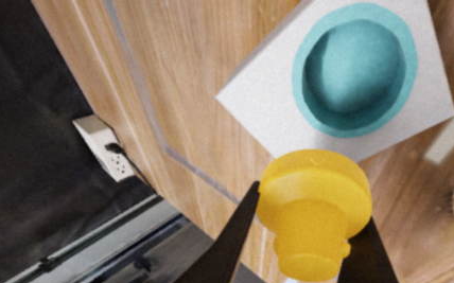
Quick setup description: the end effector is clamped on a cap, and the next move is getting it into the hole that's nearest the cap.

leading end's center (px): x=313, y=194
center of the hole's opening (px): x=351, y=84
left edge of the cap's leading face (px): x=261, y=195
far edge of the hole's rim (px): x=349, y=130
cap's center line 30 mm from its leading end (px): x=308, y=268
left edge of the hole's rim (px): x=301, y=88
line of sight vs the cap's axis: 46°
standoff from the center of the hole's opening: 43.8 mm
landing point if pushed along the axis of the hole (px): x=318, y=131
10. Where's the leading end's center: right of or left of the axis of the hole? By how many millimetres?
left, 15.3 mm
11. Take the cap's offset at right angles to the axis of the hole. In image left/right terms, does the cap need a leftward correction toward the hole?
No
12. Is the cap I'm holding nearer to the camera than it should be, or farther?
It's farther than it should be.
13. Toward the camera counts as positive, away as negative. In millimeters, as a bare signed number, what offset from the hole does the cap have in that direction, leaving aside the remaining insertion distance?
-20.7
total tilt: 0°
